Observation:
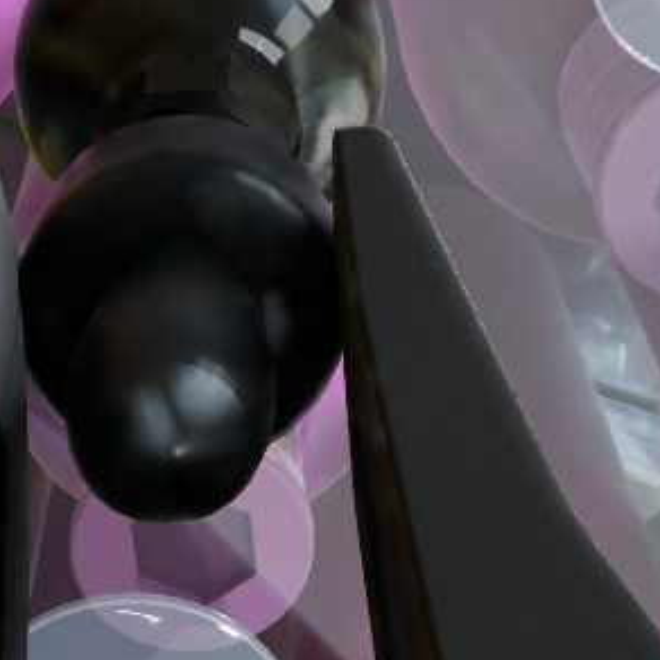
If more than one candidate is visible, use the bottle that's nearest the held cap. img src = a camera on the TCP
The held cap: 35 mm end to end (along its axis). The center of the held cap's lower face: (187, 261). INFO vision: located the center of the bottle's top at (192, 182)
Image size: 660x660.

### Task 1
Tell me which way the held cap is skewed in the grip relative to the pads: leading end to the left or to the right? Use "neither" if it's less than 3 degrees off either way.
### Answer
neither

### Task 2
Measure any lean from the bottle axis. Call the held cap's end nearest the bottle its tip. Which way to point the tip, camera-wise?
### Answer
Toward the camera.

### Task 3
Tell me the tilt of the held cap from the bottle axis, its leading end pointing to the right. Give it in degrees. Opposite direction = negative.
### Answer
1

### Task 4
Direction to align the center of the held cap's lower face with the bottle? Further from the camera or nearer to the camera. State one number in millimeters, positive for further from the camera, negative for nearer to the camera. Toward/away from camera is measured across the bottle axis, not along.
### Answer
2

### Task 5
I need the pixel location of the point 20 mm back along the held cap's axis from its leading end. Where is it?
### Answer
(175, 357)

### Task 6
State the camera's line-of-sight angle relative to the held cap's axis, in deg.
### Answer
17

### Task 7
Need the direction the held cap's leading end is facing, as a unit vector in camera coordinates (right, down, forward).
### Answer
[-0.06, -0.16, 0.99]

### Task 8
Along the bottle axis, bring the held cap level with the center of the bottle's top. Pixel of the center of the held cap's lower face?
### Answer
(194, 164)

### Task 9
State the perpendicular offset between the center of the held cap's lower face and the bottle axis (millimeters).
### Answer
2
